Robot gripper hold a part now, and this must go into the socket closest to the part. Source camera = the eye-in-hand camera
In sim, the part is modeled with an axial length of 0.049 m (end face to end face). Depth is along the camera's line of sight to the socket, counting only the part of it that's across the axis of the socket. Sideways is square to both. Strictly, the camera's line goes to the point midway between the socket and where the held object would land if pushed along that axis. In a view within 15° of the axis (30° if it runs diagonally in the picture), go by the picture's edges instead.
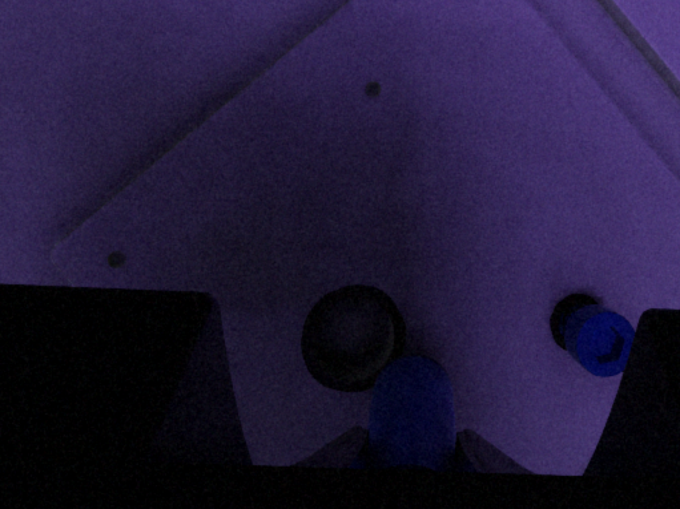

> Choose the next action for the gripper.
Swing the part's tail end 10° right, pivoting on its leading end. Move the part 6.6 mm left and 13.0 mm closer to the camera. Then guide it straight in.
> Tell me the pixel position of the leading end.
(413,392)
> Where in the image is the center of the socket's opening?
(354,339)
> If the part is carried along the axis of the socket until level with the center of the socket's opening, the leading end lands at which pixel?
(407,380)
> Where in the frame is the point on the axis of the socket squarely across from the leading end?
(357,349)
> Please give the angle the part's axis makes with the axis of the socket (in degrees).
10
